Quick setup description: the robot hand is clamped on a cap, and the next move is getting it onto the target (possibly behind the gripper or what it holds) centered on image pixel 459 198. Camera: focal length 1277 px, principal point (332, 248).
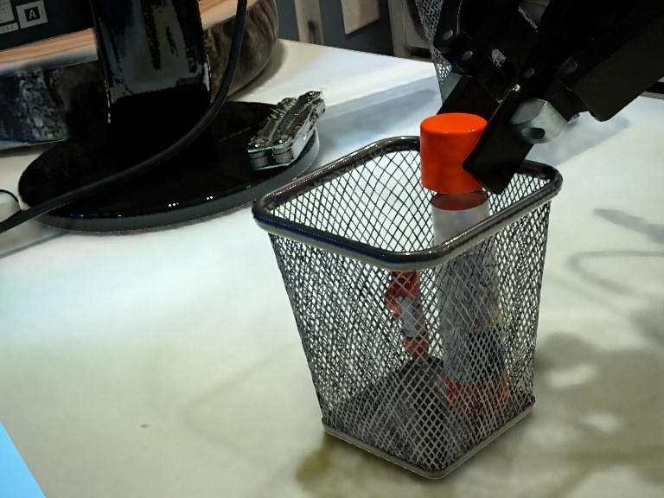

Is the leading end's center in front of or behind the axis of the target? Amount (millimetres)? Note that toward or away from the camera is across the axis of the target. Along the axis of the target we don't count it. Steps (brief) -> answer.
Leading end at (454, 182), target at (459, 198)
Gap along the axis ≈ 7.0 mm
Pushed straight on, it lands at (455, 197)
Its miss has a component of 0.8 px away from the viewer
Scale that way ≈ 0.98 px/mm
Offset = 0.8 / 0.98 = 0.8 mm
=> 0.8 mm behind

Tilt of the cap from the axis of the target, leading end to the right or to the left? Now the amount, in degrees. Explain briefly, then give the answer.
Leading end at (454, 182)
20 mm back along its center line: (453, 134)
If it were straight, that would be at (450, 135)
The difference has a component of 3.4 px to the right
At about 2.52 px/mm, that's 3.4 / 2.52 = 1.3 mm
Its rear end leans asin(1.3 / 20) = 4° that way, so its leading end points to the left
=> 4° left

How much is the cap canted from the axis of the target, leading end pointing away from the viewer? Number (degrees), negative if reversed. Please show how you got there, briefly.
Leading end at (454, 182)
20 mm back along its center line: (453, 134)
If it were straight, that would be at (450, 135)
The difference has a component of 0.7 px away from the viewer
At about 0.89 px/mm, that's 0.7 / 0.89 = 0.8 mm
Its rear end leans asin(0.8 / 20) = 2° that way, so its leading end points toward the viewer
=> -2

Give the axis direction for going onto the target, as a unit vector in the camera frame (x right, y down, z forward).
[0.12, 0.90, 0.43]

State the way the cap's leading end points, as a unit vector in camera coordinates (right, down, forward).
[0.05, 0.92, 0.40]

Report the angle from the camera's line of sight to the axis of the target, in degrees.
66
